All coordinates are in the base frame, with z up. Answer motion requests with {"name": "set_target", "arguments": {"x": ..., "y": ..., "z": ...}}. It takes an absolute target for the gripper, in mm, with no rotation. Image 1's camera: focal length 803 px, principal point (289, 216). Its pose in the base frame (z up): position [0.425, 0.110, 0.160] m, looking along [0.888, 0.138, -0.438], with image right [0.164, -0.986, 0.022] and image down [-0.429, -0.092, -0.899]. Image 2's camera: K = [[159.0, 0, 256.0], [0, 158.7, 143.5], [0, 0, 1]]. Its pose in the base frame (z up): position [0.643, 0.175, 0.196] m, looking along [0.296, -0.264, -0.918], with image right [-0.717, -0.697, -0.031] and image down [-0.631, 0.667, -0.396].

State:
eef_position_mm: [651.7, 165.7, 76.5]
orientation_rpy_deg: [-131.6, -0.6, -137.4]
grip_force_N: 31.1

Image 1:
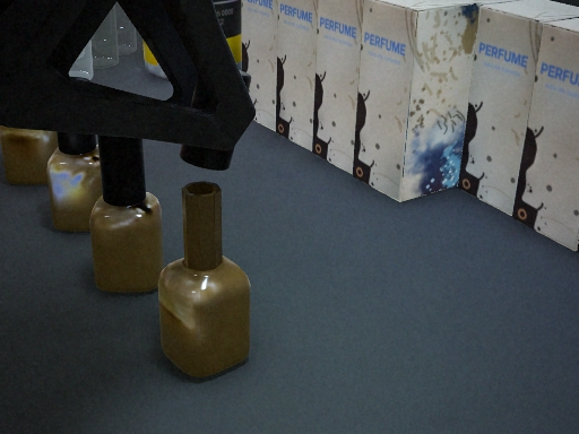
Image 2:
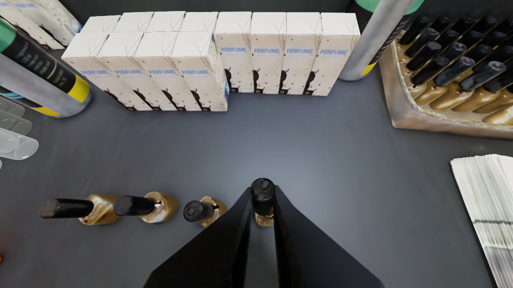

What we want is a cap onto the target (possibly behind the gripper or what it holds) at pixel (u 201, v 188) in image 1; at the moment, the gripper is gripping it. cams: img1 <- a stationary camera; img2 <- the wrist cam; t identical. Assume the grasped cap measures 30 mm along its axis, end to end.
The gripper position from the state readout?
[651.7, 165.7, 76.5]
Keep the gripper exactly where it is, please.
{"name": "set_target", "arguments": {"x": 651.7, "y": 165.7, "z": 76.5}}
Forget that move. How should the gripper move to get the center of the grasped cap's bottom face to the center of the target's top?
{"name": "set_target", "arguments": {"x": 645.2, "y": 164.9, "z": 70.8}}
